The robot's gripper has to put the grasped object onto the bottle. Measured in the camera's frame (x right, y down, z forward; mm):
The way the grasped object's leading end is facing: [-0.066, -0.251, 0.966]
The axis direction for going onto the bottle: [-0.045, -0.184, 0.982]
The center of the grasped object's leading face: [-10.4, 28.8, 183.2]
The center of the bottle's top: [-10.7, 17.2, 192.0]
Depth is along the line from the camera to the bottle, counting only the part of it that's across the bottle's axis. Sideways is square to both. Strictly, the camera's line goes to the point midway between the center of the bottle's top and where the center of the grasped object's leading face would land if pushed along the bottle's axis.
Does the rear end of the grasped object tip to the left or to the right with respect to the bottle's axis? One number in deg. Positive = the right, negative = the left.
1
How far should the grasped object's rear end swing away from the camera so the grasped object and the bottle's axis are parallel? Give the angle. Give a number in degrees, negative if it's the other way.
-4
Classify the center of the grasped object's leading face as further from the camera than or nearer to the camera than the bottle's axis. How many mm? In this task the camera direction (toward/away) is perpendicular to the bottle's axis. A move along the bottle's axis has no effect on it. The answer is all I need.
Further, 9.8 mm
